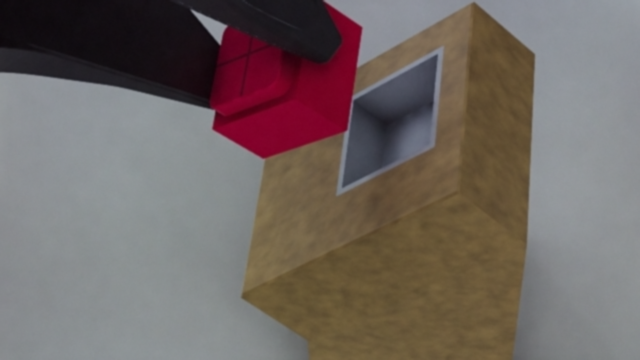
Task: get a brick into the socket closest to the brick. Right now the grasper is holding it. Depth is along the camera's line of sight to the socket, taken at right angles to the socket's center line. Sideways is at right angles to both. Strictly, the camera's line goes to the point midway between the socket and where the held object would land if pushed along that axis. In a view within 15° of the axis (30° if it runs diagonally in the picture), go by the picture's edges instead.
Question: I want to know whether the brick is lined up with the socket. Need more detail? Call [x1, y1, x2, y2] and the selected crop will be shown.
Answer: [210, 0, 530, 320]
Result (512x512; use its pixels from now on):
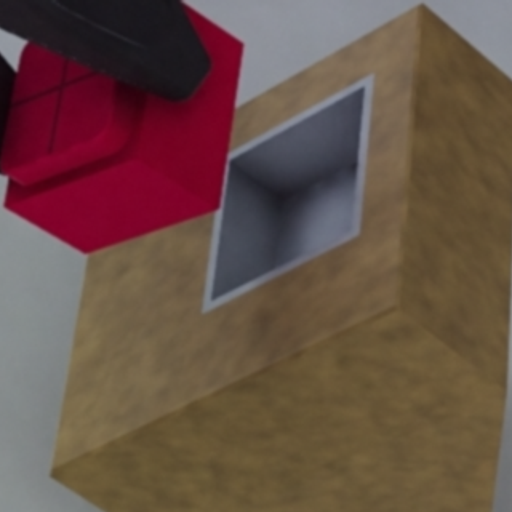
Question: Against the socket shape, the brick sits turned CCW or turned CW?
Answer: CW
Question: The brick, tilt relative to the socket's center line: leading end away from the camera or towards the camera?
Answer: Away
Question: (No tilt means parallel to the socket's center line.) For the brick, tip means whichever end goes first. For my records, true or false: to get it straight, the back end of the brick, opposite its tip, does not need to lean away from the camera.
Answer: False
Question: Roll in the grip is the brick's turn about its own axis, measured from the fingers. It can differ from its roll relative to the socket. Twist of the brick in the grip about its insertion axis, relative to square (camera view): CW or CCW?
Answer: CW
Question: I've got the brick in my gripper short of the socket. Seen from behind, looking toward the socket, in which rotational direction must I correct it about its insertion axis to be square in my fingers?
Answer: Counter-clockwise
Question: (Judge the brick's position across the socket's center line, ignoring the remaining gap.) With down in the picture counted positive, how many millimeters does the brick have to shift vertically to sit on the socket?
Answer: -6.9 mm
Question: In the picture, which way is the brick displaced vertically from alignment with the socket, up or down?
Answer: Down
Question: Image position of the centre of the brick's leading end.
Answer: [164, 150]
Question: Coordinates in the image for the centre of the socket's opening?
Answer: [287, 193]
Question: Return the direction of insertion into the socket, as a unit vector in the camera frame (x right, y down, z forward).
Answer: [0.70, 0.50, 0.51]
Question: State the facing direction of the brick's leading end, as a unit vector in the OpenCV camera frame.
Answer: [0.69, 0.40, 0.60]
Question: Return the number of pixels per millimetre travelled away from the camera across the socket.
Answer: 3.0
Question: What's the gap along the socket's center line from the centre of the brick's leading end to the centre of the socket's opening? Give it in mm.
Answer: 26.2 mm
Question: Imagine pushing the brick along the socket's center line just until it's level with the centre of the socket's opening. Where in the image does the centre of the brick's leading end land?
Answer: [270, 229]
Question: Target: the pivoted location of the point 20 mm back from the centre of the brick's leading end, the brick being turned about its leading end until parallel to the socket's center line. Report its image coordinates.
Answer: [79, 85]
